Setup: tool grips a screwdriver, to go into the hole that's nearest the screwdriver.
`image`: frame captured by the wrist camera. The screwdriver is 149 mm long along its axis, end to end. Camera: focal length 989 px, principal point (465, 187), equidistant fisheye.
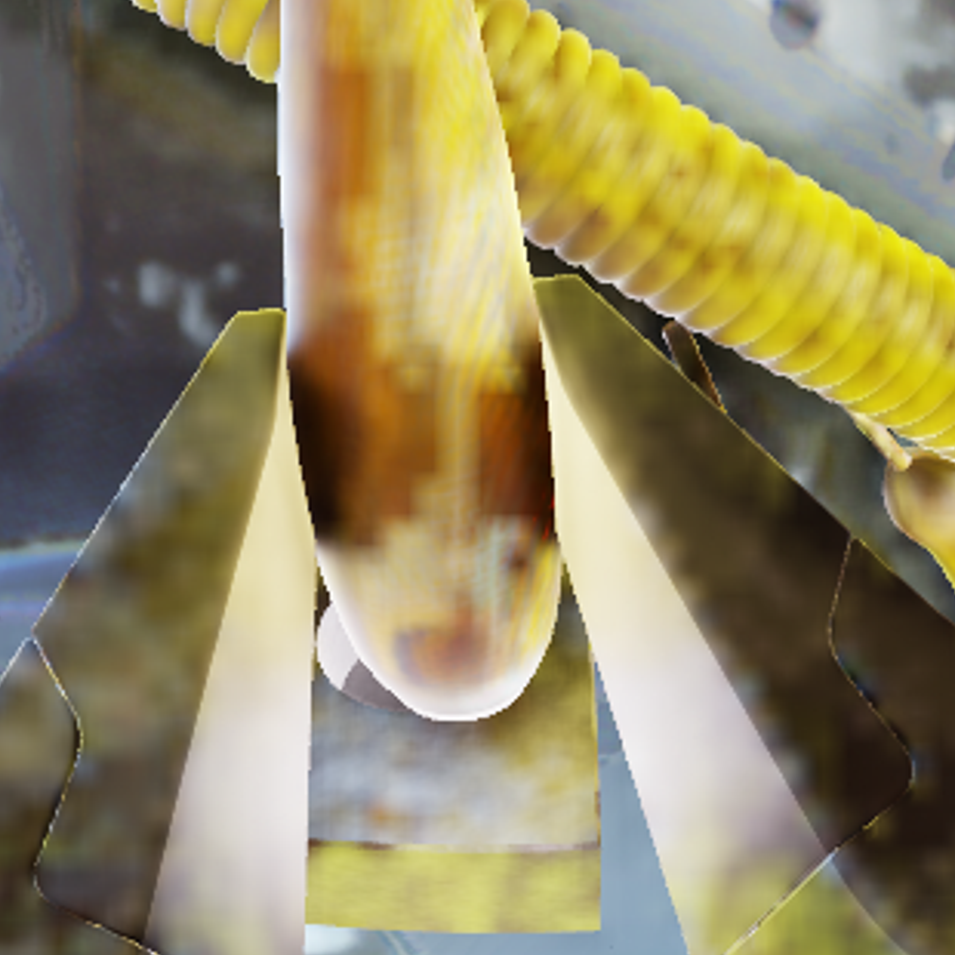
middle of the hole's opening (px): (423, 629)
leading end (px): (466, 680)
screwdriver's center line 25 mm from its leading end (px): (434, 490)
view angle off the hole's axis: 38 degrees
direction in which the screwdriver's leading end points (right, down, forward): [0.11, 0.92, 0.37]
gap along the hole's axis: 1.8 mm
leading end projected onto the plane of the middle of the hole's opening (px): (468, 690)

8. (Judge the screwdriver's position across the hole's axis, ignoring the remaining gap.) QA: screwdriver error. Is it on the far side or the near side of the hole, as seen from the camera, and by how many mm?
Near side, 8.9 mm

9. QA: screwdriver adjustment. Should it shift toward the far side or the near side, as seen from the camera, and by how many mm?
Far side, 8.9 mm

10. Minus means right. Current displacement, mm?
-3.3 mm

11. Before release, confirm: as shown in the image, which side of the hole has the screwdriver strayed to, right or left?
Right

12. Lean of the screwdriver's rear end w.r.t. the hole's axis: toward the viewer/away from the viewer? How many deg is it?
away, 5 degrees
